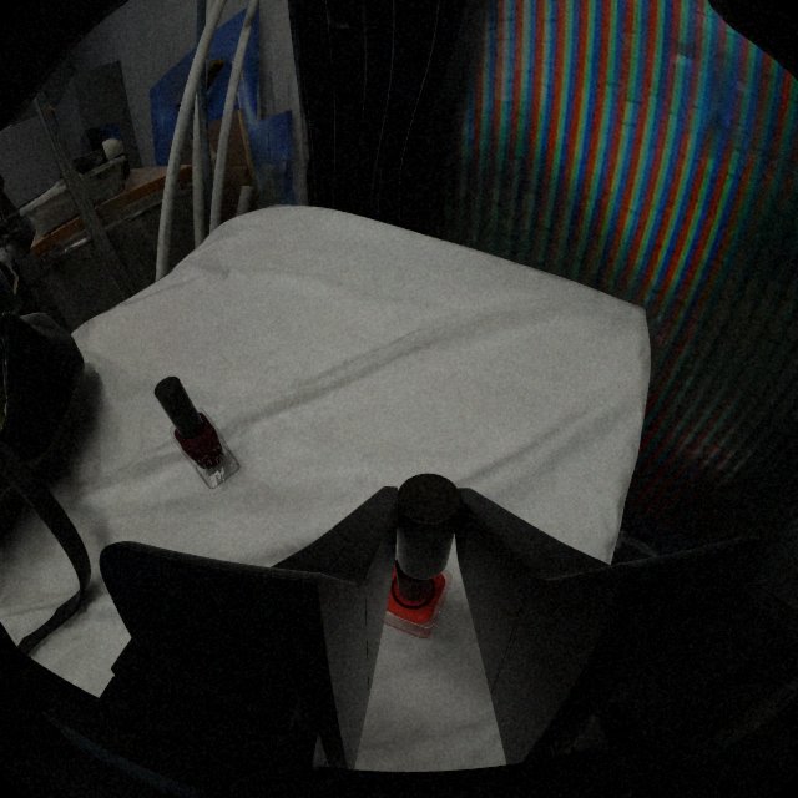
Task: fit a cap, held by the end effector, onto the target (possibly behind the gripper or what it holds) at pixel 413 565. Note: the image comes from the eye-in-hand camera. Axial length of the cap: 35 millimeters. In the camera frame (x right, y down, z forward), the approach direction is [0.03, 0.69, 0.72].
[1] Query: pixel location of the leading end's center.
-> (422, 556)

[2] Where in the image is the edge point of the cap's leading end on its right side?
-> (448, 557)

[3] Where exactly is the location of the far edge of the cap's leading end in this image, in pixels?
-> (423, 535)

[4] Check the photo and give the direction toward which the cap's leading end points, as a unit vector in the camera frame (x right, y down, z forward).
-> [0.00, 0.77, 0.63]

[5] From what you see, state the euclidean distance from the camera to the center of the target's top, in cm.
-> 13.1 cm

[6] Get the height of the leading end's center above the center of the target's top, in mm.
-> 4 mm

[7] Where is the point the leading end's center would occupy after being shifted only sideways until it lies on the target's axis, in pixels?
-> (413, 561)

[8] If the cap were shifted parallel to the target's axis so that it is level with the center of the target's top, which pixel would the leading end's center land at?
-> (422, 560)

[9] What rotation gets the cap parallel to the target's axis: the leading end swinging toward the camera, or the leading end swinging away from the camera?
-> away

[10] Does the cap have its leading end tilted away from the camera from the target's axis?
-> no

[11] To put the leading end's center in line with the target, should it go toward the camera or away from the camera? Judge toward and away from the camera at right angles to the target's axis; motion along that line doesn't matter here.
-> toward

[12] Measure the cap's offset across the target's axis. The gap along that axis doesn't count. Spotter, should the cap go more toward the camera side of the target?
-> Yes
